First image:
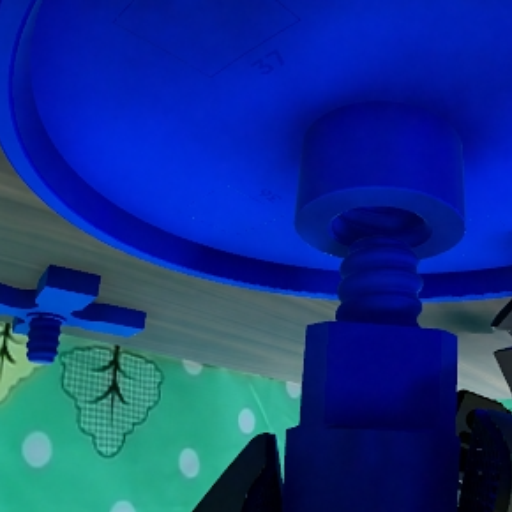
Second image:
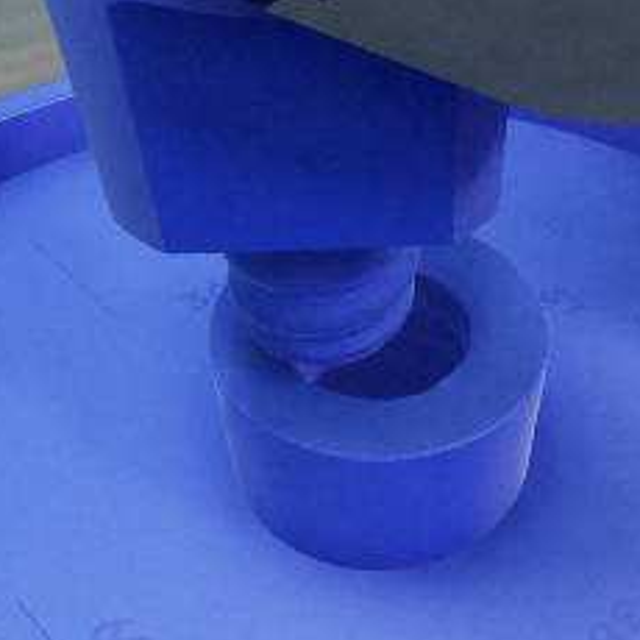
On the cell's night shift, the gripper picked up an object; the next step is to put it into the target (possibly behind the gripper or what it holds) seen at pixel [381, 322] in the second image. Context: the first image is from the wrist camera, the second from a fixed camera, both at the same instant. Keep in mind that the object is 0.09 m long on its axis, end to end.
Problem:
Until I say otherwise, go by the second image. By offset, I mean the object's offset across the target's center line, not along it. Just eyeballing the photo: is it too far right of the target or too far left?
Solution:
It's too far left.

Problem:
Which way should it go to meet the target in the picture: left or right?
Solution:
Right

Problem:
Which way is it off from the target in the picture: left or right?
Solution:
Left

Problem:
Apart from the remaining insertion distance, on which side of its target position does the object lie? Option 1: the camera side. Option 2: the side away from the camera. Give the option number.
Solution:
1

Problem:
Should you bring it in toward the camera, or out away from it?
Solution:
Out away from it

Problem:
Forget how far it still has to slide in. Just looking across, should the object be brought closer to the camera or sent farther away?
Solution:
farther away
